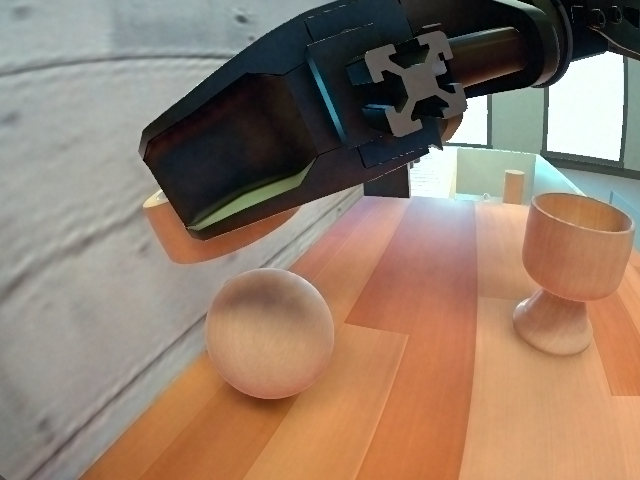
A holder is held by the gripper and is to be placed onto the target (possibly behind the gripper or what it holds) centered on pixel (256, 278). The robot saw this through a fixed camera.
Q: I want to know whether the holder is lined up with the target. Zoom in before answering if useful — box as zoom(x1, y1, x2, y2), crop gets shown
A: zoom(110, 60, 370, 320)
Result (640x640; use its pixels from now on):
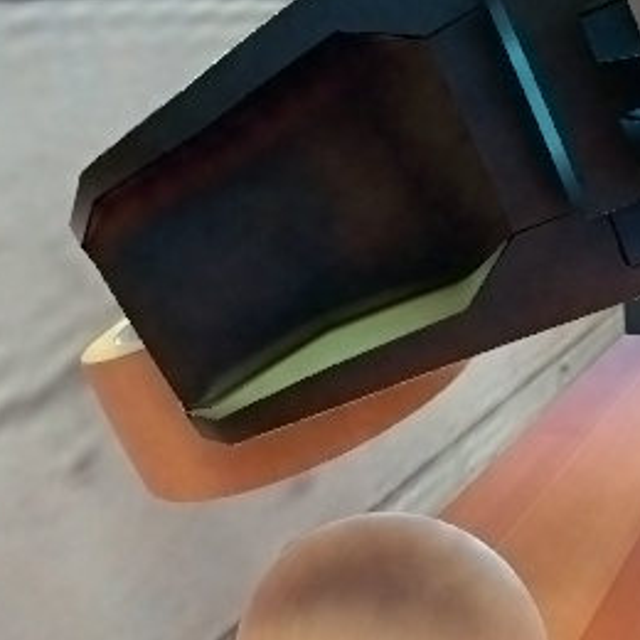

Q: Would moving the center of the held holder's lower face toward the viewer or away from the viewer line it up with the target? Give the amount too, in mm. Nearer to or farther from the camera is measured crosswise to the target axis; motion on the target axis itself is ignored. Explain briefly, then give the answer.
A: Lower end at (306, 398), target at (361, 537)
Gap along the axis ≈ 16.1 mm
Pushed straight on, it lands at (332, 523)
Its miss has a component of 18.9 px away from the viewer
Scale that way ≈ 4.09 px/mm
Offset = 18.9 / 4.09 = 4.6 mm
So: 4.6 mm toward

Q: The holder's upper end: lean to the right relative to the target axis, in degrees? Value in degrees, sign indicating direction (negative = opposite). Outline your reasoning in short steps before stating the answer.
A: Lower end at (306, 398)
10 mm back along its center line: (270, 317)
If it were straight, that would be at (291, 311)
The difference has a component of 21.3 px to the left
At about 9.21 px/mm, that's 21.3 / 9.21 = 2.3 mm
Its upper end leans asin(2.3 / 10) = 13° that way, so its lower end points to the right
So: -13

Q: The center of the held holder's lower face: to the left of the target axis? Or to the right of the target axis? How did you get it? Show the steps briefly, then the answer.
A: Lower end at (306, 398), target at (361, 537)
Gap along the axis ≈ 16.1 mm
Pushed straight on, it lands at (332, 523)
Its miss has a component of 25.5 px to the left
Scale that way ≈ 8.48 px/mm
Offset = 25.5 / 8.48 = 3.0 mm
So: left
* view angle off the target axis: 61°
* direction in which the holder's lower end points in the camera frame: [0.31, 0.85, 0.43]
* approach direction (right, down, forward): [0.08, 0.91, 0.41]
